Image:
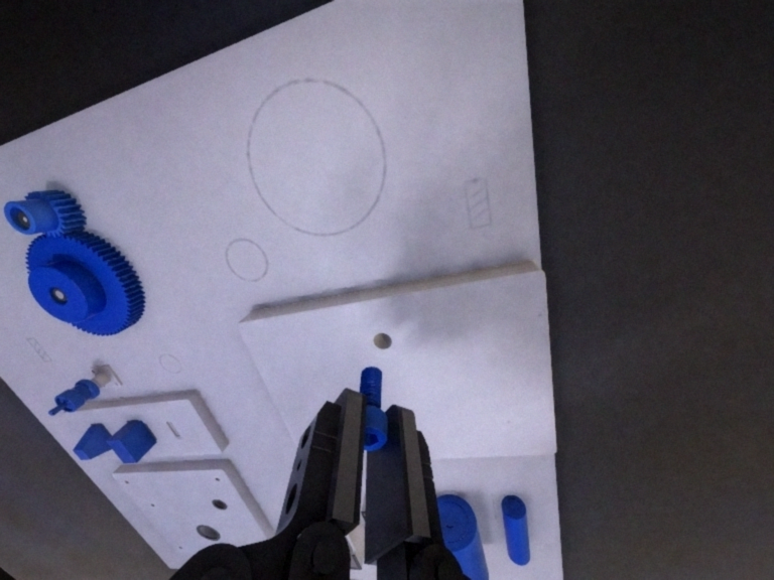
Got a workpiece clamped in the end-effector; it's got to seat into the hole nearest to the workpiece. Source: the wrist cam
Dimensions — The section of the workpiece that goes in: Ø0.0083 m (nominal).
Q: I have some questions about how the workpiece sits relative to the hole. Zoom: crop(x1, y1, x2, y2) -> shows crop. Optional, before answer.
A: crop(300, 270, 460, 430)
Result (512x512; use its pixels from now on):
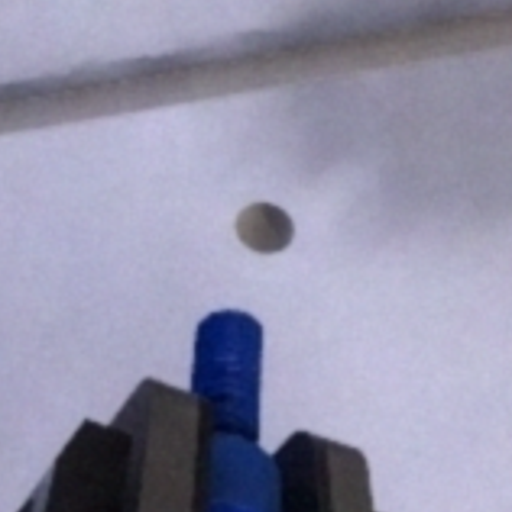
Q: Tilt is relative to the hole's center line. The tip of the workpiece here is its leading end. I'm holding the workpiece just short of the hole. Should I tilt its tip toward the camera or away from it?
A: Away from the camera.
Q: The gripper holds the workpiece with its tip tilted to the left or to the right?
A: The tip is tilted to the left.
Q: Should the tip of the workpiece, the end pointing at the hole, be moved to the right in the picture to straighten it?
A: Yes
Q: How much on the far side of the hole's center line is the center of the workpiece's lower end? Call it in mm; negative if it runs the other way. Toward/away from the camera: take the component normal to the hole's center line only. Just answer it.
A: -2.7
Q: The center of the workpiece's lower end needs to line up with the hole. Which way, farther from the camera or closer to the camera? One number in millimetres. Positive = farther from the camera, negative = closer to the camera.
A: 2.7
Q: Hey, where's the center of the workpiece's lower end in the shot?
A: (229, 329)
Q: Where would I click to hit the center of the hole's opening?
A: (264, 228)
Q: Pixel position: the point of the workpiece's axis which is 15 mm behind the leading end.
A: (221, 430)
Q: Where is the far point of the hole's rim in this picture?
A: (257, 252)
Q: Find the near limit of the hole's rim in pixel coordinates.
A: (271, 204)
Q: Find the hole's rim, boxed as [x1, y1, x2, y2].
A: [235, 203, 293, 253]
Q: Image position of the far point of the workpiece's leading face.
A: (222, 352)
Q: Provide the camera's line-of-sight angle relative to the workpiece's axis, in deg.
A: 47
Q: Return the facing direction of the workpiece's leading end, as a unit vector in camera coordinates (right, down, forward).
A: [0.02, -0.52, 0.86]
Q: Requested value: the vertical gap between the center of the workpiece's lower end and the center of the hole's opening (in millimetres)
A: 27.2
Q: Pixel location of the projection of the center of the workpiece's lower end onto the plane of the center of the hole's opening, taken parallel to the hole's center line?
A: (265, 213)
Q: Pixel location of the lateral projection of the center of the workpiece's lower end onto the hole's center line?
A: (229, 347)
